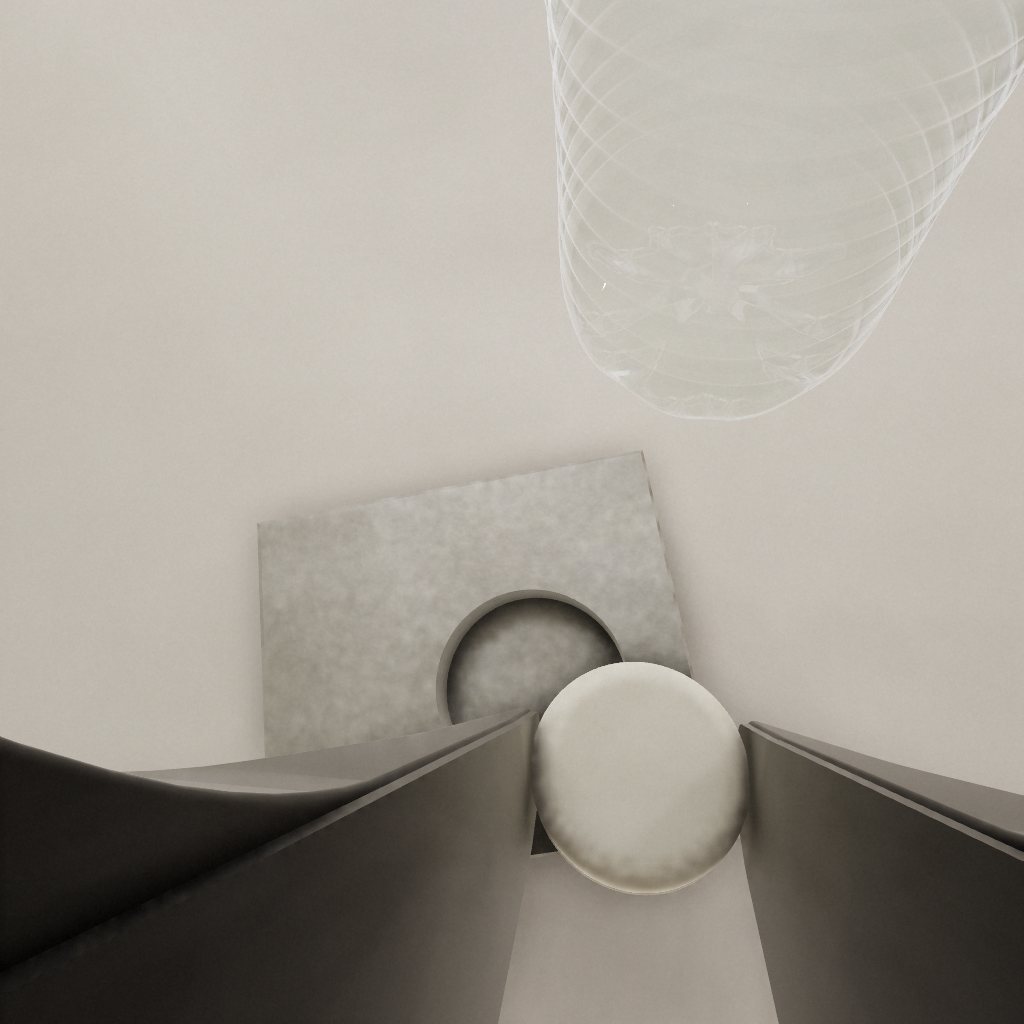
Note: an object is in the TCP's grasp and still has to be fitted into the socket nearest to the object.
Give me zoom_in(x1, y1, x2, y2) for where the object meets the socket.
zoom_in(394, 394, 1024, 1024)
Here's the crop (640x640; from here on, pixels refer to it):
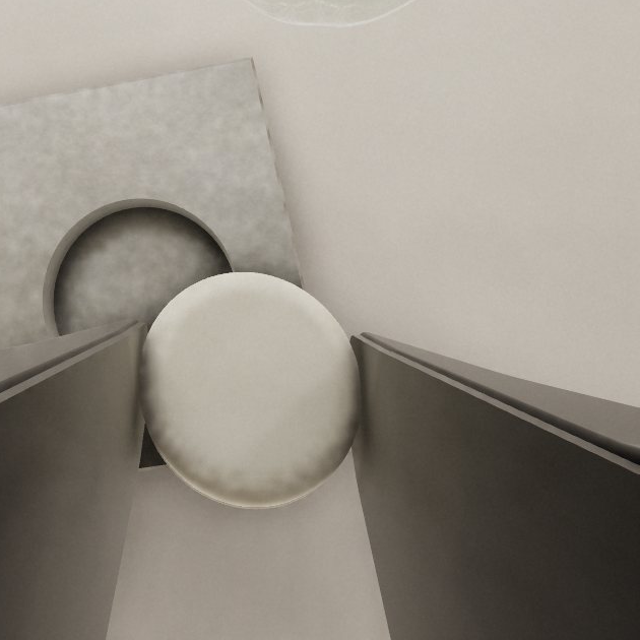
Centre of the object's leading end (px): (245, 390)
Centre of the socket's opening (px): (138, 296)
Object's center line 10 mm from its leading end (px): (247, 379)
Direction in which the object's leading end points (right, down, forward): [0.13, 0.47, 0.87]
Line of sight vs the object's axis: 8°
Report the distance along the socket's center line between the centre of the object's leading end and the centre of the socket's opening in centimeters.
Unclear from nearly end-on: roughly 0.00 to 0.90 cm. A look from the side would help.
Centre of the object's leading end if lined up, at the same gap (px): (133, 293)
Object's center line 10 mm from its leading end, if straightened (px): (248, 396)
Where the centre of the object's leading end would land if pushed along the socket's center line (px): (243, 387)
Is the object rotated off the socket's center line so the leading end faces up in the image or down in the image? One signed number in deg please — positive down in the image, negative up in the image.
11
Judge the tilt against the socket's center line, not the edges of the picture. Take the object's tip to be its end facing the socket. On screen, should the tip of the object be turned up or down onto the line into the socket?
up
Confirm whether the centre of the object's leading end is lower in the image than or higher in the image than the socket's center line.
Lower
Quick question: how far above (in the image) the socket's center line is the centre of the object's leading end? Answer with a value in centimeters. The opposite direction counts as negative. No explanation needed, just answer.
-1.32
